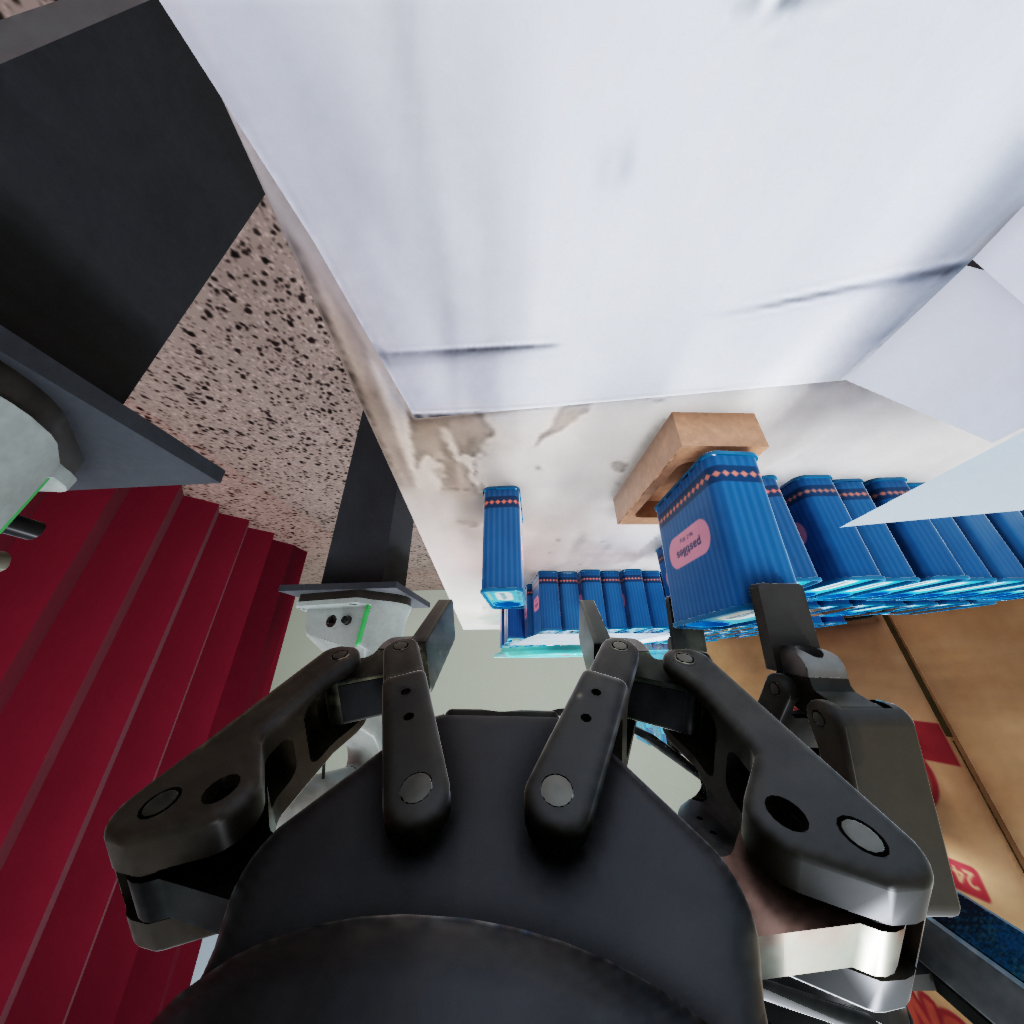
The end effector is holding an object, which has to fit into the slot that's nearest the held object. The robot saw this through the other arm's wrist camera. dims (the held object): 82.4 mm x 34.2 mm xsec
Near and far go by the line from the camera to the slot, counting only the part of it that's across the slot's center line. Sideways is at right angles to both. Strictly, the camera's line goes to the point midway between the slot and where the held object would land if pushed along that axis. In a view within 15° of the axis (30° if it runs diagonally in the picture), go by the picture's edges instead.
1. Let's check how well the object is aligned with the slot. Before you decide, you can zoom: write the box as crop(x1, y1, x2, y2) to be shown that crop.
crop(530, 330, 880, 680)
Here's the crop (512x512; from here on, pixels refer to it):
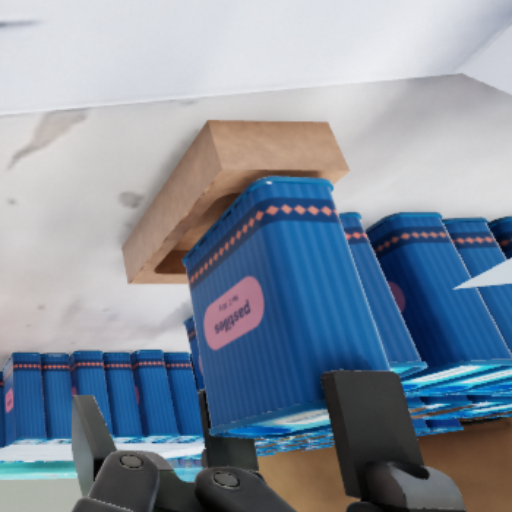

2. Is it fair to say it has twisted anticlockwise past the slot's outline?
Yes

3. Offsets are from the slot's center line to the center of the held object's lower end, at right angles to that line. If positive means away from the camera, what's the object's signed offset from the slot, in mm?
-15 mm

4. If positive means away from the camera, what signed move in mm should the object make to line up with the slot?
+15 mm

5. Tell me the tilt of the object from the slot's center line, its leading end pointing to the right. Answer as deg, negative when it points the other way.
3.3

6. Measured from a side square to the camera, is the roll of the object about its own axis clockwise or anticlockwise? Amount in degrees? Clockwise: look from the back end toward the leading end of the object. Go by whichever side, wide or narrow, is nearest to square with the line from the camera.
32.9 deg clockwise
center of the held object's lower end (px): (245, 227)
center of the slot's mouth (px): (216, 239)
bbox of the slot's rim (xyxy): [149, 192, 305, 274]
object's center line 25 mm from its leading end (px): (256, 273)
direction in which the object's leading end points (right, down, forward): [0.05, -0.90, 0.43]
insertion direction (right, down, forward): [-0.02, -0.90, 0.44]
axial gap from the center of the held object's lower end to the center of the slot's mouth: 0.5 cm
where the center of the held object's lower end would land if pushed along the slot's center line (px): (243, 219)
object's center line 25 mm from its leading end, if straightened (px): (260, 273)
